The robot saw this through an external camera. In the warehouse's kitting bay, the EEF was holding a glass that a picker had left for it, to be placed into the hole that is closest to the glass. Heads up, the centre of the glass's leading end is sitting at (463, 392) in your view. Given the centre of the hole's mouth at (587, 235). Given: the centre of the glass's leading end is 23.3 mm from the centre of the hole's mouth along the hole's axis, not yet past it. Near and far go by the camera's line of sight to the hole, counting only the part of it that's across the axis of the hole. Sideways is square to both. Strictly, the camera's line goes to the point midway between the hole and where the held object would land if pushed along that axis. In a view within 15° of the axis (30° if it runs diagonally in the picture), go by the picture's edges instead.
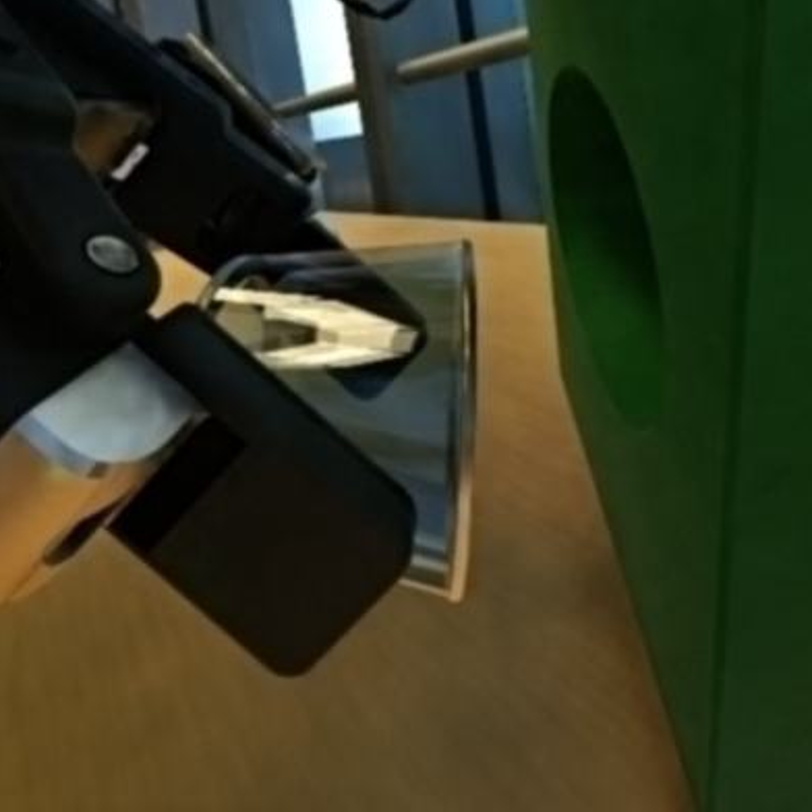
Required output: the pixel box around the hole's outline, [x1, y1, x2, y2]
[548, 66, 666, 433]

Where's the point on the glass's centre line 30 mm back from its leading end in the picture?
(284, 377)

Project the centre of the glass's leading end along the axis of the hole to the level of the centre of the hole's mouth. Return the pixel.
(607, 377)

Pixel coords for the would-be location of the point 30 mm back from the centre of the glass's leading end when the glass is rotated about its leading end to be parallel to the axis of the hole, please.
(288, 410)

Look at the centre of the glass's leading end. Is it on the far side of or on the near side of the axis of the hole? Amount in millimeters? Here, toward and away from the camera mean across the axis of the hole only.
Far side, 9.1 mm

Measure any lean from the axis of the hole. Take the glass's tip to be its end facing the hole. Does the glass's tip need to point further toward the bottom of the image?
No

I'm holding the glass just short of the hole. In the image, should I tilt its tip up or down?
Up

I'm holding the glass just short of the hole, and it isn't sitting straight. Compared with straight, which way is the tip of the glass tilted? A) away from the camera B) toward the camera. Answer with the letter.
A

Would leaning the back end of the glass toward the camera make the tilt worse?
Yes
